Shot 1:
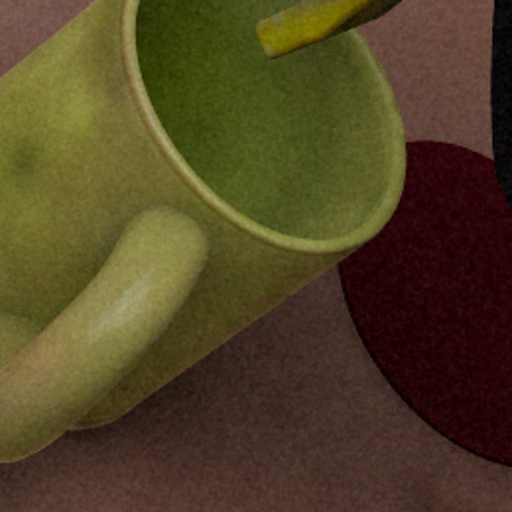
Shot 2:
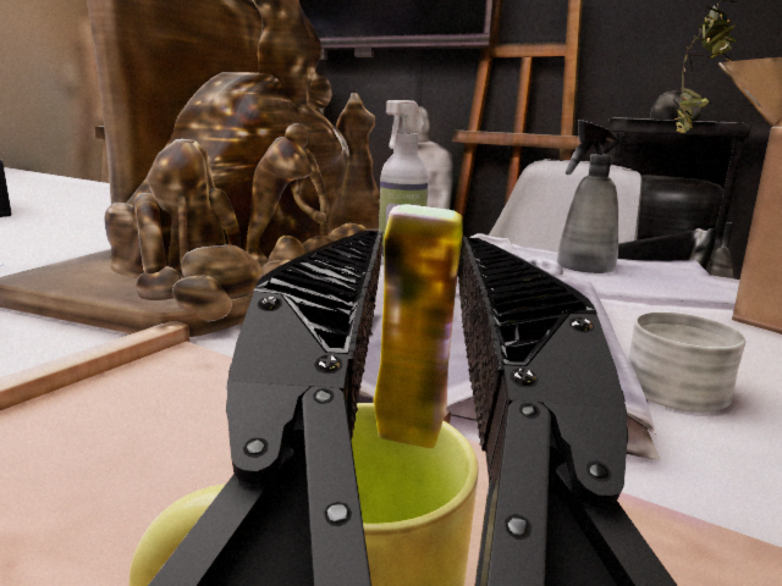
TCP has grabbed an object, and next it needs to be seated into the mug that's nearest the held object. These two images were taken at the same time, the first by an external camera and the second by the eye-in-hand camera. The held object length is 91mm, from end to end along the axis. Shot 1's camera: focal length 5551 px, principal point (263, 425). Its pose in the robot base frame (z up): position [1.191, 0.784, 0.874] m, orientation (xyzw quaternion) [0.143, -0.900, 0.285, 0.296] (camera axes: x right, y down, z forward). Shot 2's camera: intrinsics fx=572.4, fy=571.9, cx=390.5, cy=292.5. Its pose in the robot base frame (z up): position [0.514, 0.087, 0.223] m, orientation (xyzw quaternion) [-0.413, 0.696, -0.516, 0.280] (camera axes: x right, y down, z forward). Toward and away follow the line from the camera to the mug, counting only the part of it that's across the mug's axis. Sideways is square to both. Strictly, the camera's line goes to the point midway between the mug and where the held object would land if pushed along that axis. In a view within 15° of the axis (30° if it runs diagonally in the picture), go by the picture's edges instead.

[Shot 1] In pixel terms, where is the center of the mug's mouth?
(269, 90)
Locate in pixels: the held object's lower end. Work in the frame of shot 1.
(285, 33)
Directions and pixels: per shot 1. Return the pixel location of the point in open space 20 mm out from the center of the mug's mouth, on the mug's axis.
(326, 47)
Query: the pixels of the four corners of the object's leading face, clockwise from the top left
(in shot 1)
(249, 25), (306, 3), (321, 40), (264, 62)
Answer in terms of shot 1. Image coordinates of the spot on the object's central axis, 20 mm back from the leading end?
(353, 5)
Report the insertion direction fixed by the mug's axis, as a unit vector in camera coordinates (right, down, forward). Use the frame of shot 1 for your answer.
[-0.61, 0.43, 0.66]
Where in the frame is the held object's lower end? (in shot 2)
(407, 437)
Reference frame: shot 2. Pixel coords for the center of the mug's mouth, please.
(371, 454)
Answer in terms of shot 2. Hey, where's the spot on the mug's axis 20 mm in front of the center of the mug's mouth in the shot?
(373, 406)
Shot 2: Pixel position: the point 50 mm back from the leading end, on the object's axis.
(415, 329)
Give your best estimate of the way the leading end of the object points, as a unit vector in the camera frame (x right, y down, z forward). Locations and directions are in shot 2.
[-0.04, 0.86, 0.51]
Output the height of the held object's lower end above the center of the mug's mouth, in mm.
2.8 mm
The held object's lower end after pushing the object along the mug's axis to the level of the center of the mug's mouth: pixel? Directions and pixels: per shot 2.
(407, 444)
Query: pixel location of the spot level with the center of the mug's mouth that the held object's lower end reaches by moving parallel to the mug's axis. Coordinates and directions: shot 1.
(277, 39)
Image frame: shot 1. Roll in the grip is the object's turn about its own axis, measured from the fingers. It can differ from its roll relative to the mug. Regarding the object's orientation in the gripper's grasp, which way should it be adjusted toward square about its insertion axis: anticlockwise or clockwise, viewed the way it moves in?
Anticlockwise
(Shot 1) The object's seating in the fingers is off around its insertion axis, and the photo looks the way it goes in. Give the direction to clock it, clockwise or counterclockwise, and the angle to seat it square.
counterclockwise, 11°
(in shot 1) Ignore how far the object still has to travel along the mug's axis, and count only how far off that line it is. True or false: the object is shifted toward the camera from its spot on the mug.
False
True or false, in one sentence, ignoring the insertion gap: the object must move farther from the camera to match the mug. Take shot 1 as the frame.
False, it must not move farther from the camera.
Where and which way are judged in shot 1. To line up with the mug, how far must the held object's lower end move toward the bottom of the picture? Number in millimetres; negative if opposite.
7.9
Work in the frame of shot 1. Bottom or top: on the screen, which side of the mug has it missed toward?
top
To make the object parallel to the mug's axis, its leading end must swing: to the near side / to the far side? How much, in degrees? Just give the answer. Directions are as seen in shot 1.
Far side, 1 deg
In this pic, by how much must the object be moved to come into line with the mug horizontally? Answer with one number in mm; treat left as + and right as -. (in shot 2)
+13.3 mm
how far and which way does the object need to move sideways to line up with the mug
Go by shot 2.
13.3 mm left
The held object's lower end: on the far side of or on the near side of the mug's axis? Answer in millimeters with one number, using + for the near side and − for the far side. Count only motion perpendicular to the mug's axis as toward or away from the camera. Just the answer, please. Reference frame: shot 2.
-7.5
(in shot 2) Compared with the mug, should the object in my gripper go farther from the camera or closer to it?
It should go closer to the camera.
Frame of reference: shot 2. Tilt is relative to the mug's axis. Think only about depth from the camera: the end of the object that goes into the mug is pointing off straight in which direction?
Away from the camera
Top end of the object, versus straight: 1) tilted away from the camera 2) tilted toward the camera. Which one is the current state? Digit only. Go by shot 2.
2
